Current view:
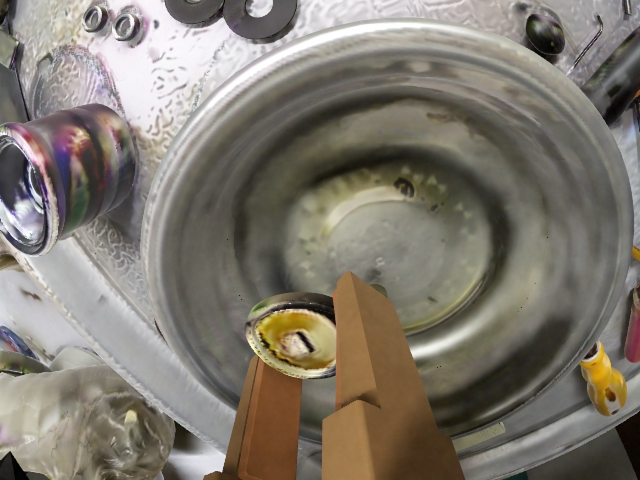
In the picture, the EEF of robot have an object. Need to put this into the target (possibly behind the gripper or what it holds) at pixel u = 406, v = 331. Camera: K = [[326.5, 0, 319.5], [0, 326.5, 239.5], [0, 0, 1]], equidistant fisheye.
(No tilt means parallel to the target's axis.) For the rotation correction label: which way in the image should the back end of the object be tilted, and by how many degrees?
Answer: Left, 4°
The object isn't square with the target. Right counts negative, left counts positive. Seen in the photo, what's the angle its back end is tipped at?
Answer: -4°
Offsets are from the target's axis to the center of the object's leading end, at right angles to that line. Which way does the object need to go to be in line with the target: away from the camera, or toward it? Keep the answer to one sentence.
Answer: It needs to go away from the camera.
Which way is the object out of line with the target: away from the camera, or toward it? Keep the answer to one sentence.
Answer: It is out of line toward the camera.
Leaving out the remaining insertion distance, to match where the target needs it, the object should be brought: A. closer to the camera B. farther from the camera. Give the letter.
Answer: B
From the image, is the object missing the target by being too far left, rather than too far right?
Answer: Yes
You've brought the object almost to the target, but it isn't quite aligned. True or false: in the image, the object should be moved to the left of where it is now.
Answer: False
